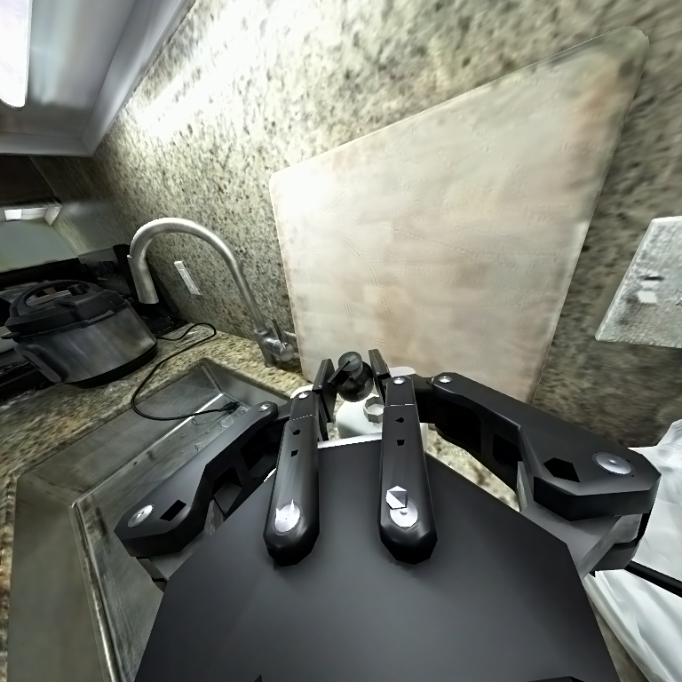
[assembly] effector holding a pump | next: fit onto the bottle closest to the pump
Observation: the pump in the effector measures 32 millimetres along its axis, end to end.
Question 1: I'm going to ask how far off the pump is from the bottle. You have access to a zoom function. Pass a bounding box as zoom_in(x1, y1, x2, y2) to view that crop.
zoom_in(290, 320, 420, 450)
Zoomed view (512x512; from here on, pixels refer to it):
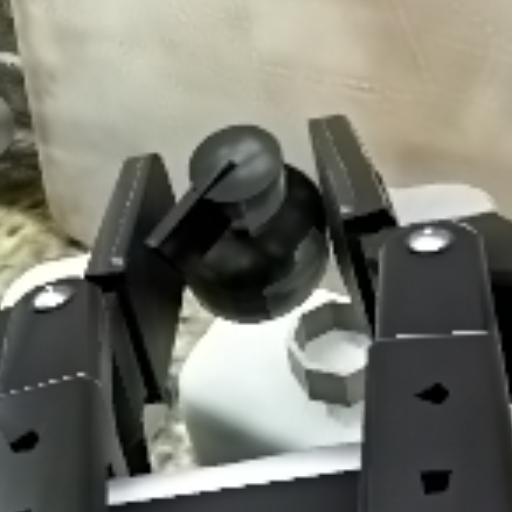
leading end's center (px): (257, 258)
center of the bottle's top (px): (336, 332)
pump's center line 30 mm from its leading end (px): (234, 162)
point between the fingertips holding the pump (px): (248, 199)
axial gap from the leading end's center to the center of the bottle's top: 25 mm
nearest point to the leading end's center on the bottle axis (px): (323, 236)
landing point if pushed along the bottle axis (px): (276, 354)

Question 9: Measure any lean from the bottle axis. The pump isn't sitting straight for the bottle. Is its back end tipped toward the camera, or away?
Toward

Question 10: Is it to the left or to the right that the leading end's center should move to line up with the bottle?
right

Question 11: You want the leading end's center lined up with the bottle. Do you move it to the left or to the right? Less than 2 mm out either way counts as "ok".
right

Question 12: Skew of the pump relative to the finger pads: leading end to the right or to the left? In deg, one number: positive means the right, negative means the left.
-3

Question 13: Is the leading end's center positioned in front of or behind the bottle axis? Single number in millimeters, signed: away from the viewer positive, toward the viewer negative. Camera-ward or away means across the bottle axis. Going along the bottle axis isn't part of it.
-3

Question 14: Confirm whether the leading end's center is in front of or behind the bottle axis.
in front
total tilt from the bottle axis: 18 deg
